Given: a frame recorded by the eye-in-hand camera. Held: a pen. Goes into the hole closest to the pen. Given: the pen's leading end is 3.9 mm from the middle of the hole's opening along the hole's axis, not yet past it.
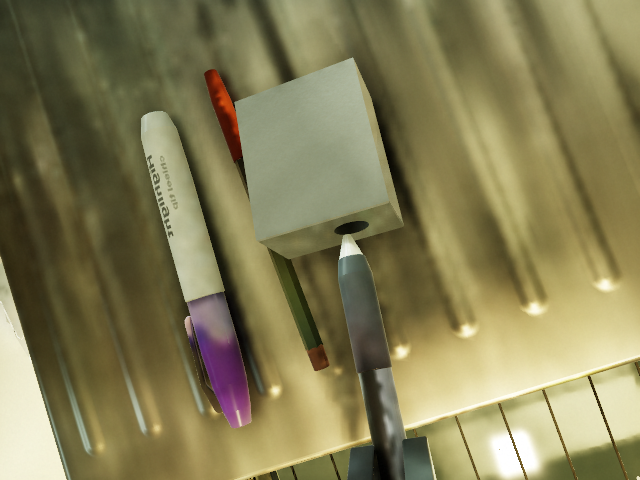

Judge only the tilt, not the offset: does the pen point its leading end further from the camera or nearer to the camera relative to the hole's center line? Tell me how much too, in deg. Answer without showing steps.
1° nearer

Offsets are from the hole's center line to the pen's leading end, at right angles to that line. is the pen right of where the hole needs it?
no

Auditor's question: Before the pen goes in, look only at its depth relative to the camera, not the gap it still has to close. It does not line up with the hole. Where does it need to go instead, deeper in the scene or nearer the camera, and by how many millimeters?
Deeper in the scene, 5 mm

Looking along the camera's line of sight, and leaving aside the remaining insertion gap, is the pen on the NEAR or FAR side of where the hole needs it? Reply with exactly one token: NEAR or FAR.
NEAR

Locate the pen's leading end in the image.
(346, 235)

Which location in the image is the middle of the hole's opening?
(351, 228)

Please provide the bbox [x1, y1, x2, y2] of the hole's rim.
[334, 220, 368, 234]

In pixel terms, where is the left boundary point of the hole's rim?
(334, 231)

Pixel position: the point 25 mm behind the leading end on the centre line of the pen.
(362, 309)

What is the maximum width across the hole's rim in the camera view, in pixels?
36

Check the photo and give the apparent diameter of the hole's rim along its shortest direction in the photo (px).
12

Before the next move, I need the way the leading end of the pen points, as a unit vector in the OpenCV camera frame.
[-0.18, -0.94, 0.30]

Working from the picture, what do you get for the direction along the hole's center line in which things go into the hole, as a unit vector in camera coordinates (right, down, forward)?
[-0.19, -0.93, 0.32]

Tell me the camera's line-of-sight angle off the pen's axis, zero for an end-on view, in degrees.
73

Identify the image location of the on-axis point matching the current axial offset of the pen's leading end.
(353, 238)

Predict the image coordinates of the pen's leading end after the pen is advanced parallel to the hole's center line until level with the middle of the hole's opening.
(344, 224)

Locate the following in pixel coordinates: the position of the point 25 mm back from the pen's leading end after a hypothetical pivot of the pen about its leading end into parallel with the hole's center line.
(362, 309)
